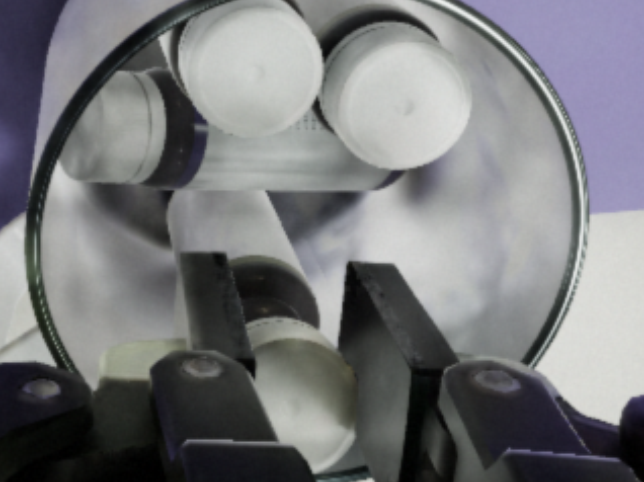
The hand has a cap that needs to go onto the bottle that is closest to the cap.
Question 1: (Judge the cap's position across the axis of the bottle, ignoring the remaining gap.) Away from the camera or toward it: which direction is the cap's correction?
Away from the camera.
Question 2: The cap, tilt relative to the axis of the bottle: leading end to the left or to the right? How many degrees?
left, 4 degrees
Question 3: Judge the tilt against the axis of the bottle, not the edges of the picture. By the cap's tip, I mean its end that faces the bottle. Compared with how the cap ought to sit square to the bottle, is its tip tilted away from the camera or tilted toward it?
Away from the camera
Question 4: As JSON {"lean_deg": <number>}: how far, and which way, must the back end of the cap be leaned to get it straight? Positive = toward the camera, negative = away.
{"lean_deg": -14}
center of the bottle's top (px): (263, 349)
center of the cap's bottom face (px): (275, 384)
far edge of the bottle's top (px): (276, 387)
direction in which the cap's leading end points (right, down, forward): [0.02, -0.09, 1.00]
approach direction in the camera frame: [0.01, -0.34, 0.94]
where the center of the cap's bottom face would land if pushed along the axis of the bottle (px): (254, 320)
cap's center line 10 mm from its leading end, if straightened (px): (286, 418)
